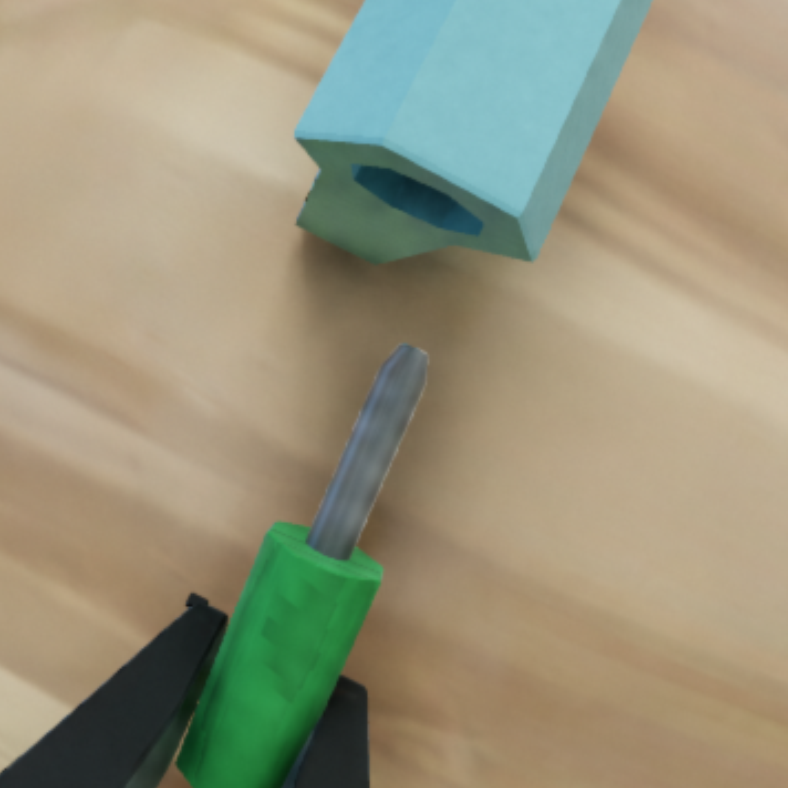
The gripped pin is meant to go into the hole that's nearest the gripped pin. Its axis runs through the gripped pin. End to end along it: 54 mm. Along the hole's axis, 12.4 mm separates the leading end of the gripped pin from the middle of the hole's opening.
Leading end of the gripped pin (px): (415, 347)
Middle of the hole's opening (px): (416, 200)
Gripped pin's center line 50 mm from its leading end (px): (242, 752)
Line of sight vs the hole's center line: 76 degrees
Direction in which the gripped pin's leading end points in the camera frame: [0.41, -0.91, -0.06]
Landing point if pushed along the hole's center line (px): (464, 241)
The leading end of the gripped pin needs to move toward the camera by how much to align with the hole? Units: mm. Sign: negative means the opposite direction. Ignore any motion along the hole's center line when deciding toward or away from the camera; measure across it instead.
+7
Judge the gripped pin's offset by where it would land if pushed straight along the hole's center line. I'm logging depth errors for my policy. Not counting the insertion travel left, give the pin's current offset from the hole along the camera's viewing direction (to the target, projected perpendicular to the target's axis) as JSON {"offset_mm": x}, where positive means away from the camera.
{"offset_mm": 7}
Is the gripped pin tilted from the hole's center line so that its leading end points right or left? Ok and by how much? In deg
Left, 1 degree
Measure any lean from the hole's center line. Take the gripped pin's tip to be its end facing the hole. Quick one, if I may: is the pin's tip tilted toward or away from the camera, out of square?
Toward
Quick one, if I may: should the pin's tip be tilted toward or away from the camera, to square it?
Away
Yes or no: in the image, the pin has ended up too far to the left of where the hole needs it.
No
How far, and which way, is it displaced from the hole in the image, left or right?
6 mm right
